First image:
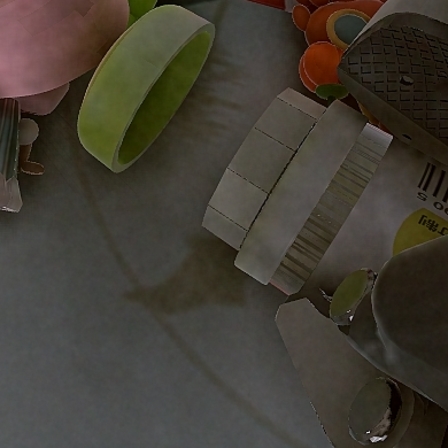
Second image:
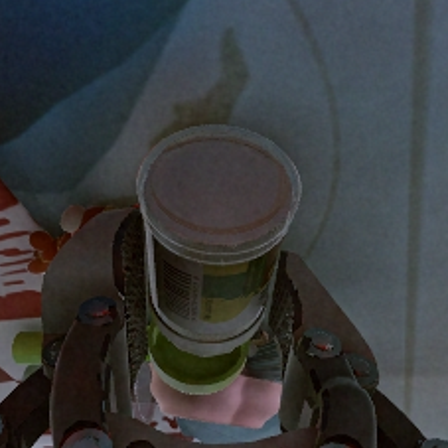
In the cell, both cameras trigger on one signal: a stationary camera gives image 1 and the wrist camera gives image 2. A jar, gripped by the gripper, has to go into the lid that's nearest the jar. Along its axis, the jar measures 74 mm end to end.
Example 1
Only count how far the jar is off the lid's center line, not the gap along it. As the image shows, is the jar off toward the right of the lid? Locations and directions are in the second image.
Yes
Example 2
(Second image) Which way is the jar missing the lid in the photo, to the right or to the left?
It's missing it to the right.
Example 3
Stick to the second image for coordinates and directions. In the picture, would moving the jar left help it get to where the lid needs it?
Yes
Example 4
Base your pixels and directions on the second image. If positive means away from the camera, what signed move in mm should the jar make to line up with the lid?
+2.3 mm
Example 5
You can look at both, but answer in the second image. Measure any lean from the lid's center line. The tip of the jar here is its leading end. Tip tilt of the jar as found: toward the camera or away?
As found, the tip is tilted 6° away from the camera.
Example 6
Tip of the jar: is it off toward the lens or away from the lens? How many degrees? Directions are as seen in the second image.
Away from the lens, 6°
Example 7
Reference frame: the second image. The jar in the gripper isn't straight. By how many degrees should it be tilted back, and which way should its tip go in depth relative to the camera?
6°, tip toward the camera
